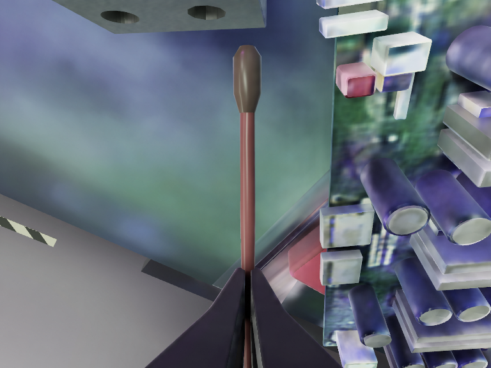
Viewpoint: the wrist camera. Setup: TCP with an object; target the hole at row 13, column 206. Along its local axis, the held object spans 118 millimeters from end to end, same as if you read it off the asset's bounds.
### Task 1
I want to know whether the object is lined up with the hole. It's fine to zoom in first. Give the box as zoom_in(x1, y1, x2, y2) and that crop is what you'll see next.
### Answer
zoom_in(180, 0, 370, 190)
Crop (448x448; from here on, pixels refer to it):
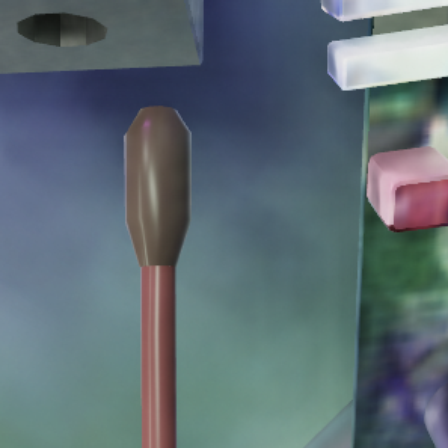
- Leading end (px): x=157, y=111
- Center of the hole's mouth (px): x=62, y=30
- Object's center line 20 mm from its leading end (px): x=158, y=266
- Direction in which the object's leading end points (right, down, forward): [-0.01, -0.98, -0.17]
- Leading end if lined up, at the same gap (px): x=63, y=114
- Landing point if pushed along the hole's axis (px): x=157, y=25
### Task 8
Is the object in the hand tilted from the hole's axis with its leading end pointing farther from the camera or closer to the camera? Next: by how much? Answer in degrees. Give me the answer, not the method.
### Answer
0°
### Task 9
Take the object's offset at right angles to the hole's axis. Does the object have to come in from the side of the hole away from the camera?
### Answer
No
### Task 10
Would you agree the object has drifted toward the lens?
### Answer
Yes
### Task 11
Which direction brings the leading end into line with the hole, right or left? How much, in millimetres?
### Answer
12 mm left
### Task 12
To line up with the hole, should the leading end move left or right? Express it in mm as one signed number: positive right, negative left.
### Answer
-12
